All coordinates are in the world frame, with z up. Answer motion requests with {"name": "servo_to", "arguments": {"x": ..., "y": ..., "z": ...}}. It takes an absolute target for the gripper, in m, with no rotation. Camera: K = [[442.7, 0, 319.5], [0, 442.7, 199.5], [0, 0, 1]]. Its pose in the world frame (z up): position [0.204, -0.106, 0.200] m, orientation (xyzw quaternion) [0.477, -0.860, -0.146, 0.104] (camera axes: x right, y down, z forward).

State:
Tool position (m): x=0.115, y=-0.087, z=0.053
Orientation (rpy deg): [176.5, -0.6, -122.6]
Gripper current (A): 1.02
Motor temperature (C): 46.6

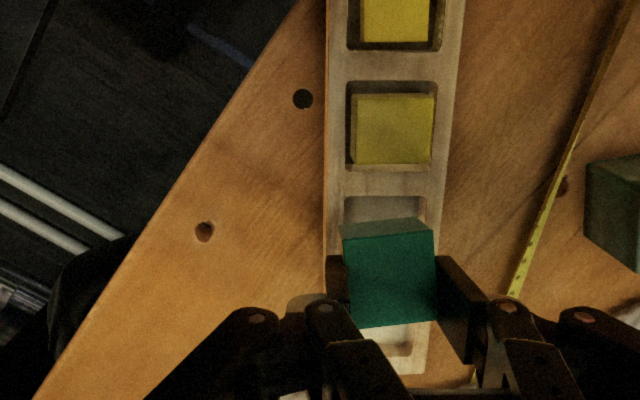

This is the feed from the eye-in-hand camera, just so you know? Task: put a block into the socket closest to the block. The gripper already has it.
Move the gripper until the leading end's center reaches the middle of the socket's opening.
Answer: {"name": "servo_to", "arguments": {"x": 0.110, "y": -0.091, "z": 0.025}}
